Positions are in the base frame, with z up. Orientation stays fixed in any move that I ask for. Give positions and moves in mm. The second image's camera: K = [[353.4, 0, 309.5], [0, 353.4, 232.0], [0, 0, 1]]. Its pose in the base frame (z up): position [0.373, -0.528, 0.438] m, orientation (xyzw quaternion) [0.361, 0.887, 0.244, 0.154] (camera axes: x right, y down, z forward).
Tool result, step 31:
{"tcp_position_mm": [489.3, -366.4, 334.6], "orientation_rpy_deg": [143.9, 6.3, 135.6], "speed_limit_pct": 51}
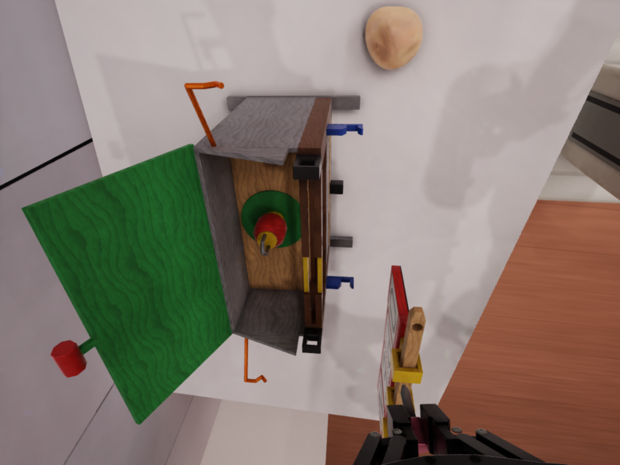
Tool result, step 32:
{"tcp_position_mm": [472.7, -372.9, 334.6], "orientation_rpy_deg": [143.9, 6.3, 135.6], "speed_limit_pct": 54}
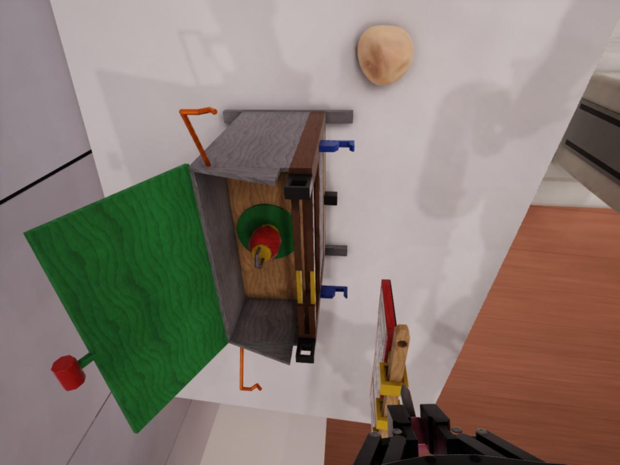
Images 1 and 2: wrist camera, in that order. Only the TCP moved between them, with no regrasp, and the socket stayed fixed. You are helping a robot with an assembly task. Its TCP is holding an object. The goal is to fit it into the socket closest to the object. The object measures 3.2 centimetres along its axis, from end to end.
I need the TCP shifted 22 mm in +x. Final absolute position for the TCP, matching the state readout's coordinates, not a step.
[494.7, -372.9, 334.6]
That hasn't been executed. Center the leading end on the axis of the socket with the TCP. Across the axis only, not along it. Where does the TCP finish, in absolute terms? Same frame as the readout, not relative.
[475.6, -363.9, 334.6]
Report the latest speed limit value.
54%
